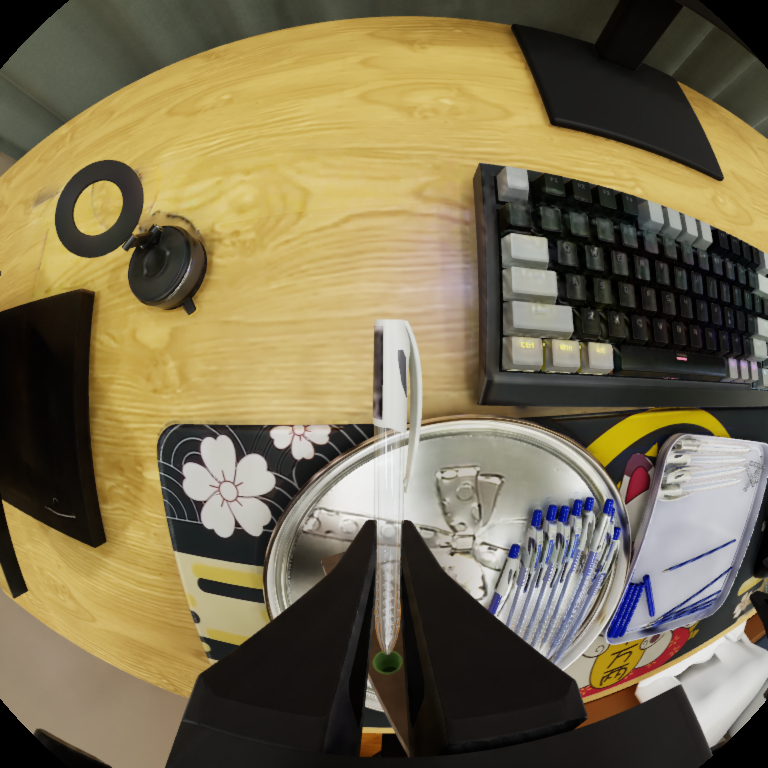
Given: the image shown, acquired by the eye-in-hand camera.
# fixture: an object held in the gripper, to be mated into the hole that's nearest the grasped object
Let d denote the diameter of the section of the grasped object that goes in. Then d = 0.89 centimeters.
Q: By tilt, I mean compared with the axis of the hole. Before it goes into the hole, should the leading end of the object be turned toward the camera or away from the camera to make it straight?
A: away
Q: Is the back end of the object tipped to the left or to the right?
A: right
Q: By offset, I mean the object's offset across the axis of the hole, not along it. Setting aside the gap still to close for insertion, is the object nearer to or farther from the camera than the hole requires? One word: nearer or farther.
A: farther
